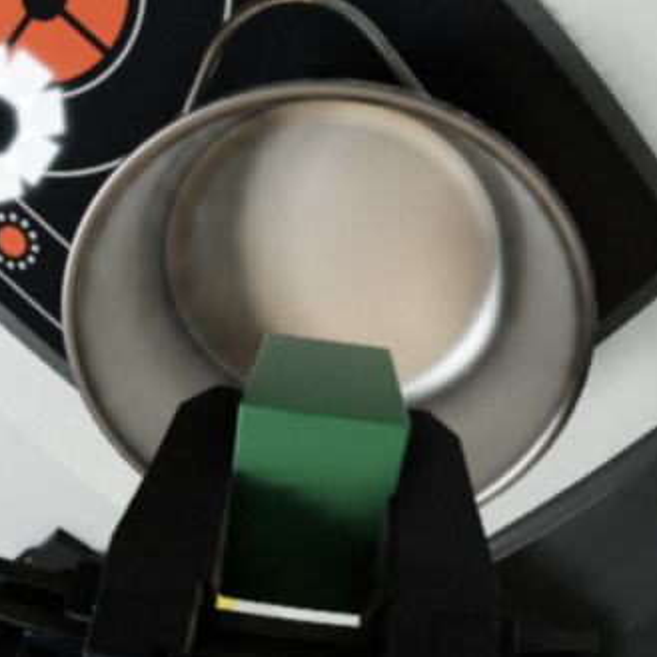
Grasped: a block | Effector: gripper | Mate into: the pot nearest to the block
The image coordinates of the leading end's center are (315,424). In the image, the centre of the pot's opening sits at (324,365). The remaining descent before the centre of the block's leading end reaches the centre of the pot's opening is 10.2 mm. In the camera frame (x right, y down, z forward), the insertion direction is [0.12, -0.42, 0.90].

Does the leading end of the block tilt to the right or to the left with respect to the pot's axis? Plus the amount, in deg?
0.6° left

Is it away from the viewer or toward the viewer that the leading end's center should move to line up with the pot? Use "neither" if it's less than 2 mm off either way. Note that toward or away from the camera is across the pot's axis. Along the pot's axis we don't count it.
Toward

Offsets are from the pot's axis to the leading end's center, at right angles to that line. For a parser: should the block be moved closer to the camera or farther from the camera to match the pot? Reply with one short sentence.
It should be moved closer to the camera.

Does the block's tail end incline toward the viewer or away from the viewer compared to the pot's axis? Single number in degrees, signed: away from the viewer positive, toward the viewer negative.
-14.4

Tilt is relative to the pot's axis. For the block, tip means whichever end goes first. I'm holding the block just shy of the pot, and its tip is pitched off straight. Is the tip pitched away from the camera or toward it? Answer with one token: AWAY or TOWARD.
AWAY
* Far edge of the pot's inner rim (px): (306,539)
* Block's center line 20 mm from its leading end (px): (312,469)
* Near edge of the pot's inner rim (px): (345,95)
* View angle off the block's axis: 24.6°
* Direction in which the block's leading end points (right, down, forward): [0.10, -0.18, 0.98]
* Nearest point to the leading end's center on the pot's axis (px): (321,393)
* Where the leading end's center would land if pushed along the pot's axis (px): (318,396)
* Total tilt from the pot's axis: 14.4°
